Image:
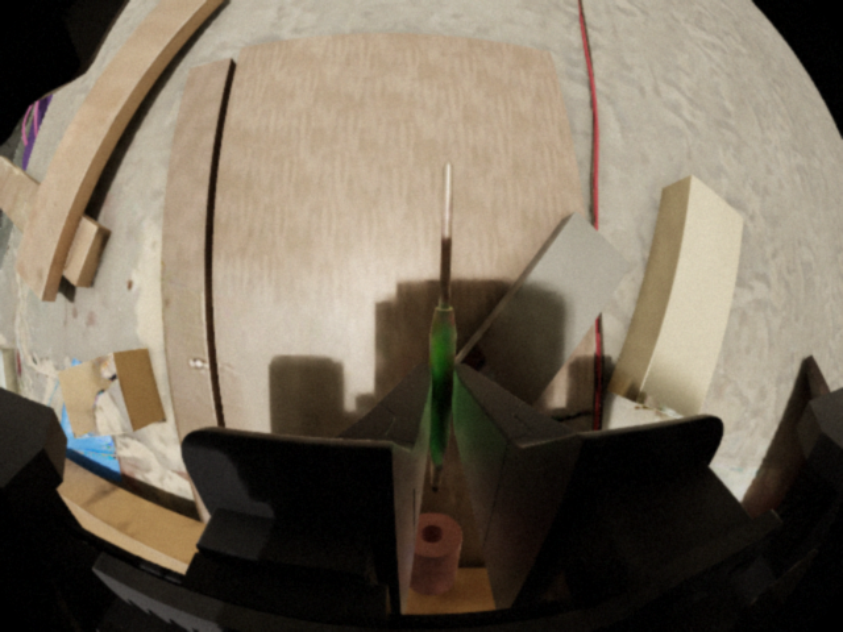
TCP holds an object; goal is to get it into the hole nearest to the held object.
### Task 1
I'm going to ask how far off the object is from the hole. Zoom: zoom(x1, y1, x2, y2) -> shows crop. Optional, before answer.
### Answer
zoom(350, 440, 510, 600)
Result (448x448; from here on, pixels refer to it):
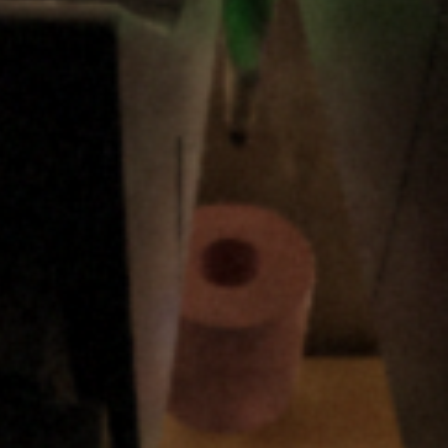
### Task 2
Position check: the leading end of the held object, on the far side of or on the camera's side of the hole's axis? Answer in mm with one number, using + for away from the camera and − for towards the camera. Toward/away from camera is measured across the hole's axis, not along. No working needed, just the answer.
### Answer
-2.4
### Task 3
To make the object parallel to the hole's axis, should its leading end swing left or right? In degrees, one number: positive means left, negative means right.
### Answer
-0.5
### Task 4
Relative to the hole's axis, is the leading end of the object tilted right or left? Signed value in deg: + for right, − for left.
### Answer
-0.5
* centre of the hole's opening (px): (230, 262)
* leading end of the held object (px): (238, 140)
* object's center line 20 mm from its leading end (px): (245, 28)
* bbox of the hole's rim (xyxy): [197, 238, 263, 287]
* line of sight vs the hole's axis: 36.7 deg
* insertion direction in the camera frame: [-0.01, 0.95, 0.30]
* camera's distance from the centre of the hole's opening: 16.2 cm
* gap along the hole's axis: 31.8 mm
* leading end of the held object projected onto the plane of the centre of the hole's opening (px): (232, 274)
